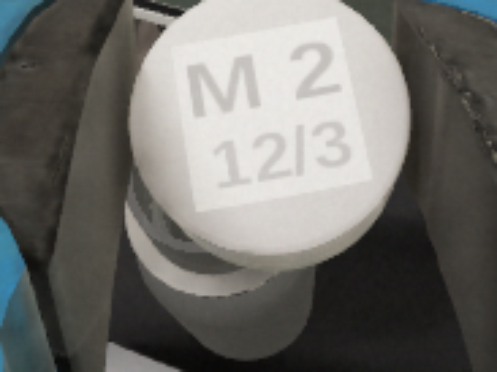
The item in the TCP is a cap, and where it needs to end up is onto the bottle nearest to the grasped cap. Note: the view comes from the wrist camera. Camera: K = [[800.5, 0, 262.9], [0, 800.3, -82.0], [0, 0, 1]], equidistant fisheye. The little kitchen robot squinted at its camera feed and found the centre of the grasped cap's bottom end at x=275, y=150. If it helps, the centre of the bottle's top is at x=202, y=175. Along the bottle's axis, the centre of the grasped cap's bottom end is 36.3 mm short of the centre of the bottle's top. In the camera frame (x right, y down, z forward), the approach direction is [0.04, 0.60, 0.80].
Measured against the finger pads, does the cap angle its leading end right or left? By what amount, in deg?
1° right
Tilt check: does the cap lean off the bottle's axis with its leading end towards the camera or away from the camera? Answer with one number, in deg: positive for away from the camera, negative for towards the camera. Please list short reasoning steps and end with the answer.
If it were straight, the cap would be seen about 20° from end-on
It's seen about 11° from end-on
Its back end leans 20 - 11 = 9° towards the camera, so its leading end points away from the camera
=> 9
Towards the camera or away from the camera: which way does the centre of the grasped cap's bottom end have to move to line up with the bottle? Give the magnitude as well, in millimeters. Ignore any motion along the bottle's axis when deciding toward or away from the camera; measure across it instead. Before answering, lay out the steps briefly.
Leading end at x=275, y=150, bottle at x=202, y=175
Gap along the axis ≈ 36.3 mm
Pushed straight on, it lands at x=280, y=208
Its miss has a component of 49.2 px towards the camera
Scale that way ≈ 4.4 px/mm
Offset = 49.2 / 4.4 = 11.2 mm
=> 11.2 mm away
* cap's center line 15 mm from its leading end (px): x=272, y=131
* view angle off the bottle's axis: 20°
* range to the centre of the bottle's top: 17.5 cm
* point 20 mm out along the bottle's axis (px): x=191, y=142
